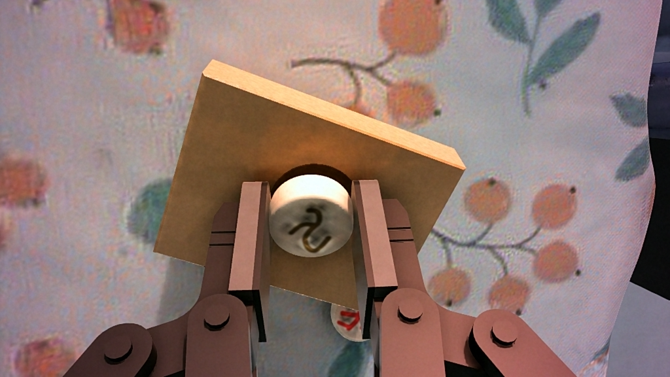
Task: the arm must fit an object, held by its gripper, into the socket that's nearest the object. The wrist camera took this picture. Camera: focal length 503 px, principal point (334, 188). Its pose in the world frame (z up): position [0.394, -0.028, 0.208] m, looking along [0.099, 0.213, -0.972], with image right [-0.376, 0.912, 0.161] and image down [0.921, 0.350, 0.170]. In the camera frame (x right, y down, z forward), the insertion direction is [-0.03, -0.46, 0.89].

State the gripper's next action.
Tilt the object's rear end 10° toward the viewer, pivoting on its leading end. Move the object 1.0 mm to the right and 1.5 mm away from the viewer. Then push it straight in.
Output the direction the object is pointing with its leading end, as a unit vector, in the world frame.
[-0.47, -0.09, -0.88]
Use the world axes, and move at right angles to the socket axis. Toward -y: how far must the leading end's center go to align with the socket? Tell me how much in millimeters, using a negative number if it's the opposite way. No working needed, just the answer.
-1.5
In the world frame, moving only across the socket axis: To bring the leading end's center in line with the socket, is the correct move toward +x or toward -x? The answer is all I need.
+x
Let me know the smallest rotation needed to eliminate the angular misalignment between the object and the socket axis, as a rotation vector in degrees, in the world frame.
[5, -9, -2]
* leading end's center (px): (311, 205)
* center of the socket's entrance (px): (314, 205)
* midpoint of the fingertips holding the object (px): (311, 221)
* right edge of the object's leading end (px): (351, 205)
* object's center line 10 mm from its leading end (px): (311, 228)
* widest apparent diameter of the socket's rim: 91 px
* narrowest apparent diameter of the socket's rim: 79 px
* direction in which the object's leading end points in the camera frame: [-0.05, -0.61, 0.79]
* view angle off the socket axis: 29°
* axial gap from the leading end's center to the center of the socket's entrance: 2.8 mm
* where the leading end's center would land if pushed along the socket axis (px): (311, 200)
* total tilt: 10°
